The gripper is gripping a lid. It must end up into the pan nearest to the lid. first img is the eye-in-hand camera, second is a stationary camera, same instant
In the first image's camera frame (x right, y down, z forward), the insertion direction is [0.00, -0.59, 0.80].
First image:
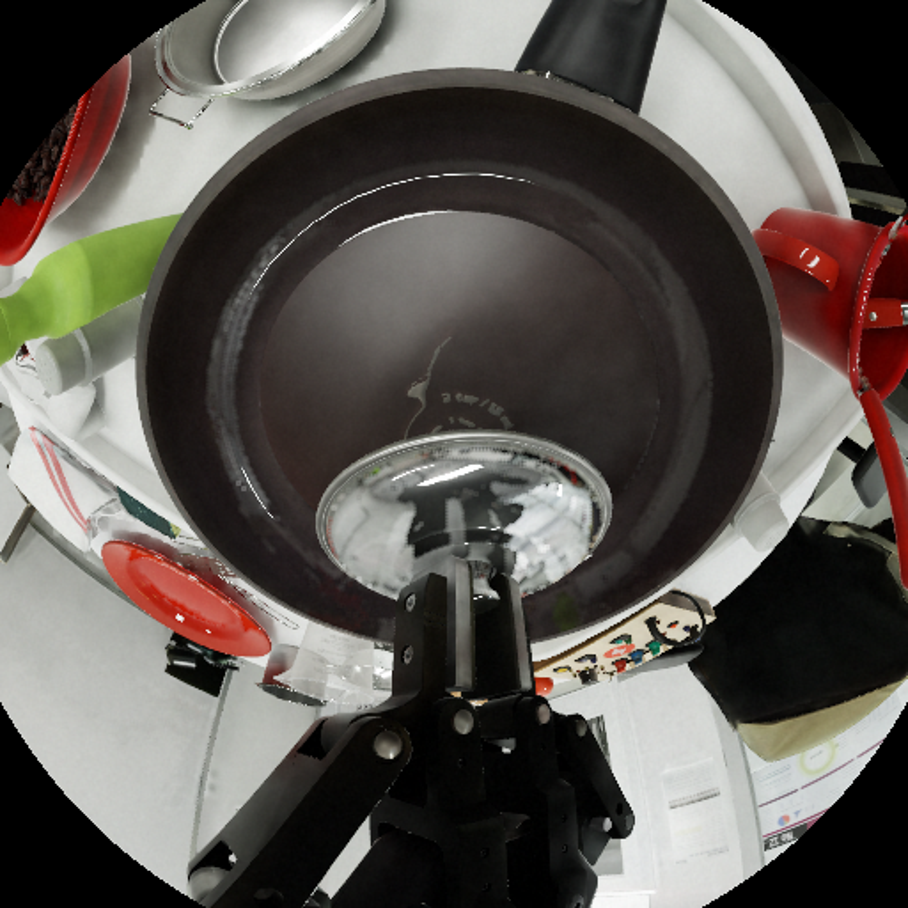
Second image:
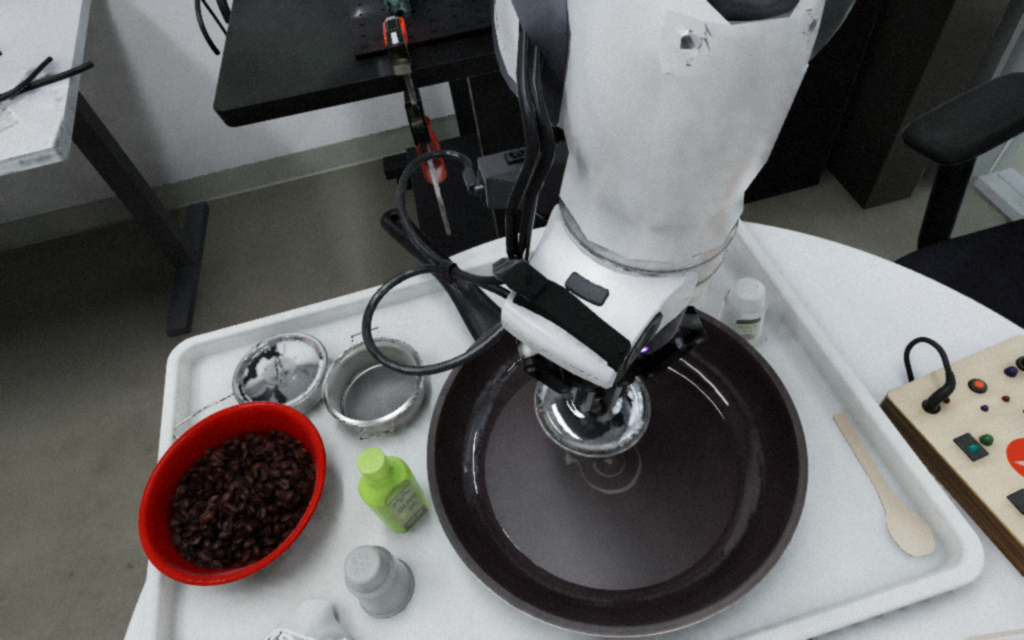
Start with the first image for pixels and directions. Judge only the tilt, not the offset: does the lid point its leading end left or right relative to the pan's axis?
left
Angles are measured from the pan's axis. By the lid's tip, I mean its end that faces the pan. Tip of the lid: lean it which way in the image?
Right
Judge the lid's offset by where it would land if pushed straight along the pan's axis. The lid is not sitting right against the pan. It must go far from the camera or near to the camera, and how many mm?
Far from the camera, by 15.6 mm.
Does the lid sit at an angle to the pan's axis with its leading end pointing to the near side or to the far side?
near side
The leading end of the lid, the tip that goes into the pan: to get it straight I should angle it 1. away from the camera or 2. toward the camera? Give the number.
1
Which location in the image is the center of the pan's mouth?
x=462, y=506
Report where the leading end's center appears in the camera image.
x=466, y=541
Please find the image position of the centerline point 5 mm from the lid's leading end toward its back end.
x=467, y=554
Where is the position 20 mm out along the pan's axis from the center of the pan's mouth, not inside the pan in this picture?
x=463, y=544
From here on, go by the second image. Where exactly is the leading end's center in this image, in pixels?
x=592, y=403
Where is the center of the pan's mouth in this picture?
x=607, y=431
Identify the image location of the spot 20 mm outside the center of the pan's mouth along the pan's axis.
x=607, y=420
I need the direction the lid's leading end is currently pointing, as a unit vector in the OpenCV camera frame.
[-0.01, 0.57, 0.82]
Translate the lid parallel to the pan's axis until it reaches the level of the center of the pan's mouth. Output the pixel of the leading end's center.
x=592, y=421
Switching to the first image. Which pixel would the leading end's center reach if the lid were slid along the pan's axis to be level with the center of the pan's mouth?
x=464, y=478
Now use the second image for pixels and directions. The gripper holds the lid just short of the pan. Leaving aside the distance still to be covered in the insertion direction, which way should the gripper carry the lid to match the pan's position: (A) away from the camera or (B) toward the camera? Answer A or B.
B
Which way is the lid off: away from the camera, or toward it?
away
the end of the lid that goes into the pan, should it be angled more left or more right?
right
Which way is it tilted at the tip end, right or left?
left
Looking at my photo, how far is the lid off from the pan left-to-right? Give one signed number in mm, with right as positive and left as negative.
-12.6 mm
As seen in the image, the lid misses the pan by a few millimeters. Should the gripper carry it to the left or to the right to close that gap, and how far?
To the right, 12.6 mm
